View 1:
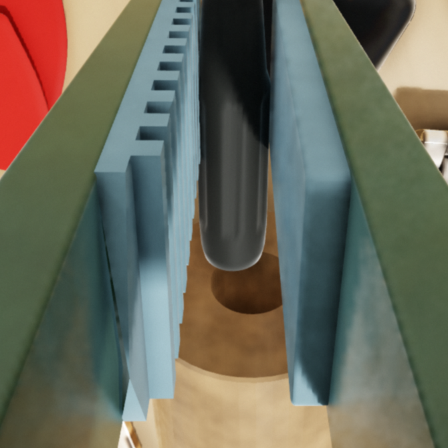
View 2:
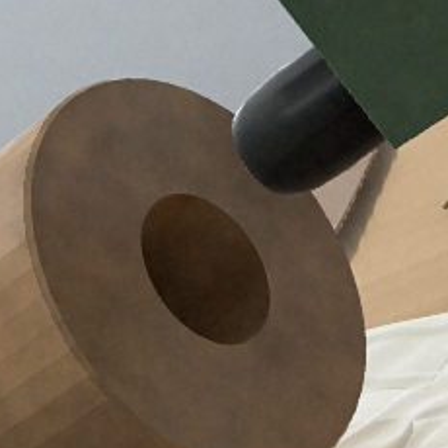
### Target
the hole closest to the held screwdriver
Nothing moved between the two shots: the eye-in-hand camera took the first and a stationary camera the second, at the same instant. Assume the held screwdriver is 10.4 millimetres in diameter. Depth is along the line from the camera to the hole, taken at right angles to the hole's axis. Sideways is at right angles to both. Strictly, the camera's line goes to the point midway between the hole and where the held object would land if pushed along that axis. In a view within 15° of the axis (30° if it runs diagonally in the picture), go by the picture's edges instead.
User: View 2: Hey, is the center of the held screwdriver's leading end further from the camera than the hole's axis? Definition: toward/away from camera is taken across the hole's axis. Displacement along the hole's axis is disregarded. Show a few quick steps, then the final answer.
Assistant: View 2: leading end at (266, 154), hole at (206, 268)
View 1: leading end at (233, 254), hole at (252, 280)
Let g be the gap along the axis, d the offset away from view 2's camera, and s the offset downward in view 2
s ≈ -5.1 mm
In view 2 it looks 9.8 mm out along the axis: 0.77 g + 0.64 d + 0.01 s = 9.8
In view 1 it looks -3.0 mm across the axis (right is positive): -1.0 d + 0.06 s = -3.0
Solving: g = 10.6 mm, d = 2.7 mm
Answer: yes
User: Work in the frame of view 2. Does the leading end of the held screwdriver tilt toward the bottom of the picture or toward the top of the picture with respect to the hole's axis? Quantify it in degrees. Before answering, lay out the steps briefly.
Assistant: Leading end at (266, 154)
10 mm back along its center line: (341, 98)
If it were straight, that would be at (343, 99)
The difference has a component of 2.1 px toward the top of the picture
At about 11.87 px/mm, that's 2.1 / 11.87 = 0.2 mm
Its back end leans asin(0.2 / 10) = 1° that way, so its leading end points toward the bottom of the picture
Answer: down, 1°
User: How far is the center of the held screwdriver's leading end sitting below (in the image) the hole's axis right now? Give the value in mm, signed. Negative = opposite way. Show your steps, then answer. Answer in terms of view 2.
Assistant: Leading end at (266, 154), hole at (206, 268)
Gap along the axis ≈ 10.6 mm
Pushed straight in, it lands at (190, 209)
Its miss has a component of 57.7 px toward the top of the picture
Scale that way ≈ 11.26 px/mm
Offset = 57.7 / 11.26 = 5.1 mm
Answer: -5.1
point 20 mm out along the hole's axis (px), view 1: (251, 187)
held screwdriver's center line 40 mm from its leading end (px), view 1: (232, 20)
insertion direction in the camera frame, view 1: [0.00, 0.90, 0.44]
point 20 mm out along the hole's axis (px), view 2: (358, 164)
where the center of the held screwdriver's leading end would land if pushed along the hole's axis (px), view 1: (234, 303)
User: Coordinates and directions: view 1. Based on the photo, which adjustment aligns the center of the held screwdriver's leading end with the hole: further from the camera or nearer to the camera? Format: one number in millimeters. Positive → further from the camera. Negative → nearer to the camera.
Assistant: 4.9
